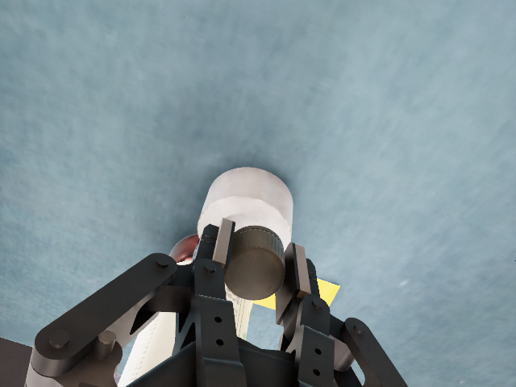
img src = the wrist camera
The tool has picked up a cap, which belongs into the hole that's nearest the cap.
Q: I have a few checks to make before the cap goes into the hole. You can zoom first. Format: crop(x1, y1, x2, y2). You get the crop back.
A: crop(160, 140, 360, 340)
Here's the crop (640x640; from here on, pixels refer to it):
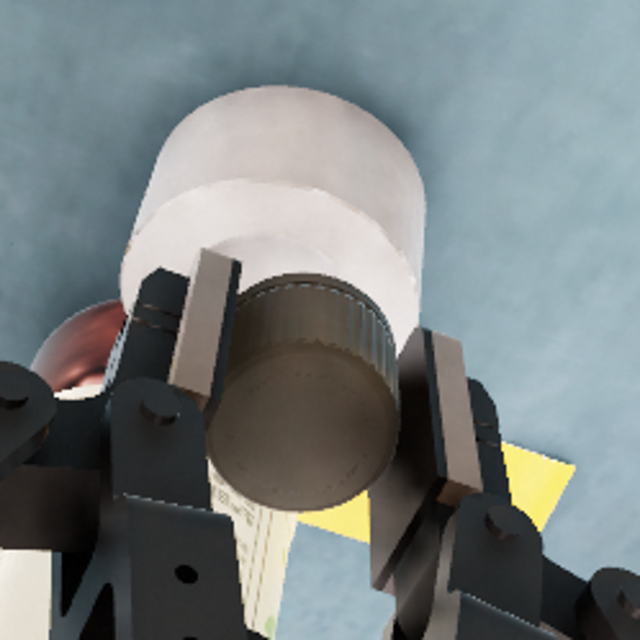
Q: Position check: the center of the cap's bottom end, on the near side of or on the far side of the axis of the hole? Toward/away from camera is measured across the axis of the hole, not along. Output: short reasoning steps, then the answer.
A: Leading end at (302, 358), hole at (268, 304)
Gap along the axis ≈ 31.1 mm
Pushed straight in, it lands at (322, 235)
Its miss has a component of 76.7 px to the near side
Scale that way ≈ 4.31 px/mm
Offset = 76.7 / 4.31 = 17.8 mm
Final answer: Near side
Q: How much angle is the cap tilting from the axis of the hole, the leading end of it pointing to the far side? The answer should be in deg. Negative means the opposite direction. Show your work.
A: If it were straight, the cap would be seen about 44° from end-on
It's seen about 33° from end-on
Its tail end leans 44 - 33 = 11° to the near side, so its leading end points to the far side
Final answer: 11
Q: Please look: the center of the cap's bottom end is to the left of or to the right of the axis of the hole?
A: Right
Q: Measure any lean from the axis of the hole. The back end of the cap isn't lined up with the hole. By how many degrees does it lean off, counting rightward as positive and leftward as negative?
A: +4°
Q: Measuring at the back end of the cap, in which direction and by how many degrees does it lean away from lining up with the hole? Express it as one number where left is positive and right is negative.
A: -4°
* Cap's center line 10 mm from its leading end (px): (301, 395)
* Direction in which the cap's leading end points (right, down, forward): [0.01, -0.42, 0.91]
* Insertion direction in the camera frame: [0.10, -0.57, 0.81]
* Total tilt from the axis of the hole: 11°
